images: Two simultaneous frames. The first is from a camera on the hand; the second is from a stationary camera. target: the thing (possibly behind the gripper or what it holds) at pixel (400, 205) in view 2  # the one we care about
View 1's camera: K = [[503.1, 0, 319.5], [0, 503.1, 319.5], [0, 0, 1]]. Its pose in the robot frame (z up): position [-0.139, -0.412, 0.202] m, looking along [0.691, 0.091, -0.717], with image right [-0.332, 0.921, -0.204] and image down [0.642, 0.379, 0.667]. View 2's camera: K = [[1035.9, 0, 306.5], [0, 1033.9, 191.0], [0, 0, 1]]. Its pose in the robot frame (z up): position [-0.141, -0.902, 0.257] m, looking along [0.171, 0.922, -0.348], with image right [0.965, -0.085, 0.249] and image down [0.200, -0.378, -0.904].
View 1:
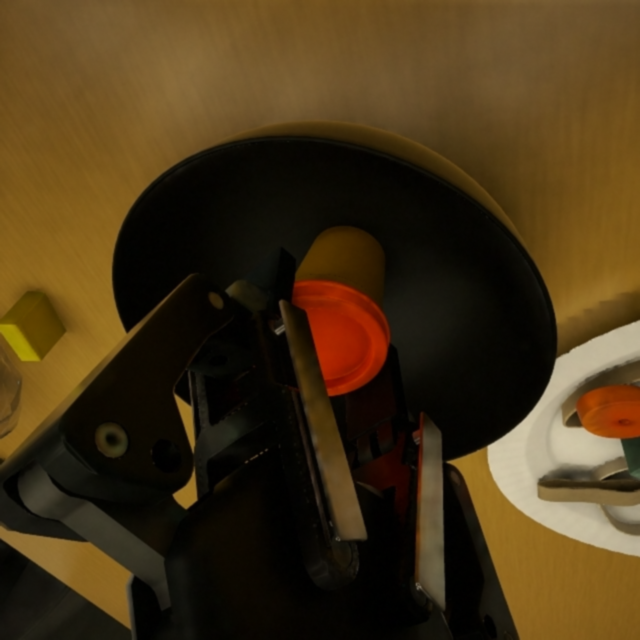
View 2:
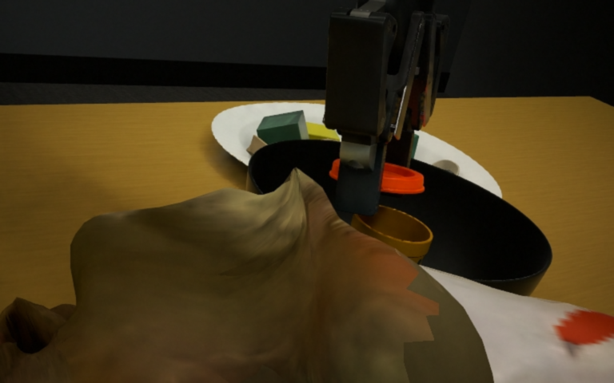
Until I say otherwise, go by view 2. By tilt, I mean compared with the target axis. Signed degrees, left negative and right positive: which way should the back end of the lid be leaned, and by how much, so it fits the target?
+6°

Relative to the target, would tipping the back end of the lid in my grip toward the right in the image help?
Yes

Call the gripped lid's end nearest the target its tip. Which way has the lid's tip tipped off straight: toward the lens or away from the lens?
Toward the lens, by 9°.

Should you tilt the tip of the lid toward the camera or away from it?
away

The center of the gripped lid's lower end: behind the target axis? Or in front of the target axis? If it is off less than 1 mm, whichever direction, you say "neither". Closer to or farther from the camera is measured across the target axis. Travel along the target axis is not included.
In front

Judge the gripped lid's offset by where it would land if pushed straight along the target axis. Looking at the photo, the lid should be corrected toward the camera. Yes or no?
No

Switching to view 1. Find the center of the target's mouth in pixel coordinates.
(320, 348)

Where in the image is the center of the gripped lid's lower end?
(316, 336)

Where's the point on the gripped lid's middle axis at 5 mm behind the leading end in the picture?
(316, 346)

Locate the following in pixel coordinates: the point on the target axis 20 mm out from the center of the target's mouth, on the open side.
(309, 386)

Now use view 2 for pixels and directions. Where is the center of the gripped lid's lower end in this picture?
(376, 182)

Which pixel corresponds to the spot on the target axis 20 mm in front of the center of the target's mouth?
(410, 172)

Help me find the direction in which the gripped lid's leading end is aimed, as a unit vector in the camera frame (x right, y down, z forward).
[-0.17, 0.97, 0.18]

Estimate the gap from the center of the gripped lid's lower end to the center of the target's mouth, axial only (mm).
12.0

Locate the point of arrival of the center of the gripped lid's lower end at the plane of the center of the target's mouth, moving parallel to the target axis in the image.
(370, 203)

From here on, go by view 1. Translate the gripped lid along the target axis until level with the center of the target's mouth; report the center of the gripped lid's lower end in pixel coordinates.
(323, 314)
